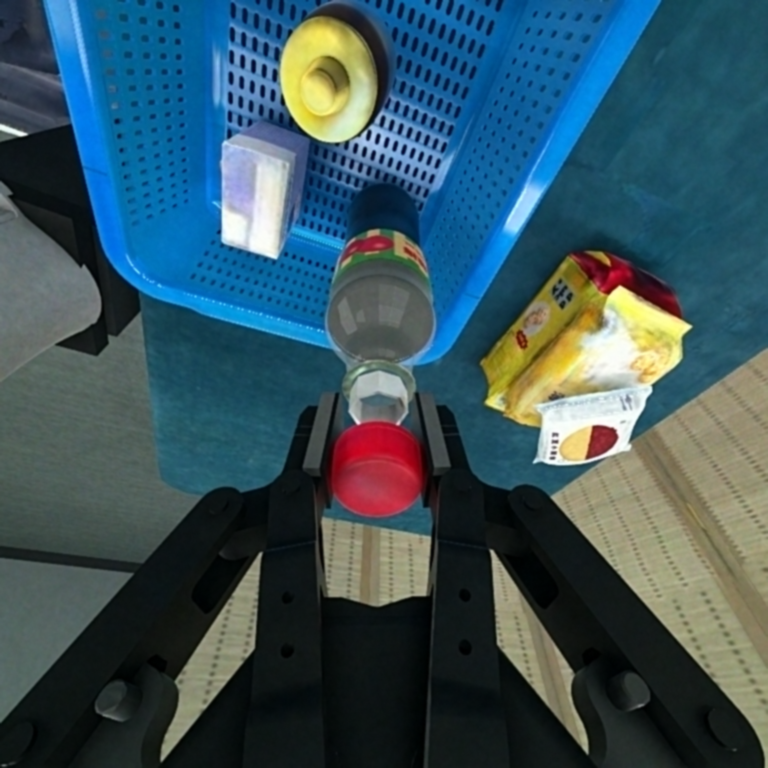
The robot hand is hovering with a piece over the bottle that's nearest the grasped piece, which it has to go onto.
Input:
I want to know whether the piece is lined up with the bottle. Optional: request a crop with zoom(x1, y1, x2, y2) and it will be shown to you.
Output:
zoom(270, 340, 520, 590)
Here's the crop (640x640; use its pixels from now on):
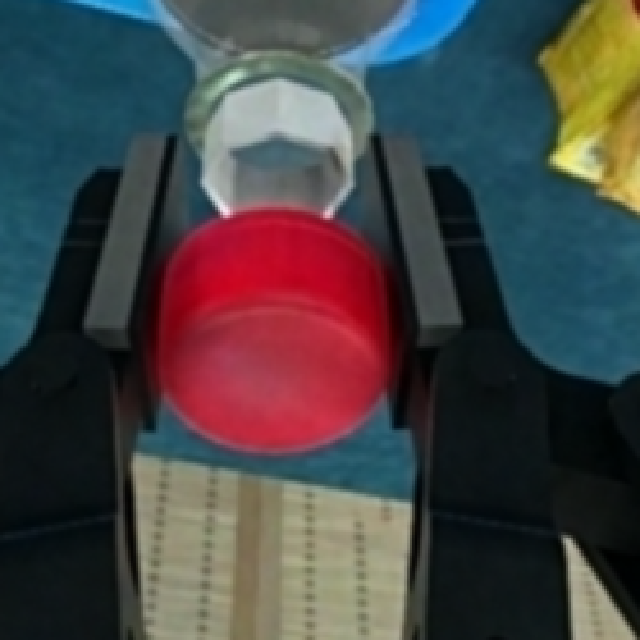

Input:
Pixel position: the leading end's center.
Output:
x=274, y=294

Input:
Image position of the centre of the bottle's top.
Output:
x=277, y=184

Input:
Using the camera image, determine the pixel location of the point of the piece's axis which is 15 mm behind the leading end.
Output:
x=274, y=377

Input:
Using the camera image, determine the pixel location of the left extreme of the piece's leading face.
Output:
x=163, y=292

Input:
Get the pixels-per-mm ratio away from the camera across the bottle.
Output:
4.0

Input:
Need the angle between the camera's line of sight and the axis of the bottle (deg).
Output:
49°

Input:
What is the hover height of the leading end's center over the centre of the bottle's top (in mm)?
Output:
26.6 mm

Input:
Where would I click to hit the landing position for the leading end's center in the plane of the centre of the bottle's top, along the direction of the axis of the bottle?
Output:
x=277, y=154

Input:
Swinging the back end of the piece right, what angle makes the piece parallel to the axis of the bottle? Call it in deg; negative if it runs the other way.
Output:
-1

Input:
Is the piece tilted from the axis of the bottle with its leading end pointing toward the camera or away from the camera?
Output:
away

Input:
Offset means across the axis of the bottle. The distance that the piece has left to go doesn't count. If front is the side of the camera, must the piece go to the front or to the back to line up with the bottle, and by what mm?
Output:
To the back, 7.1 mm.

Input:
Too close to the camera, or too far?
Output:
Too close.
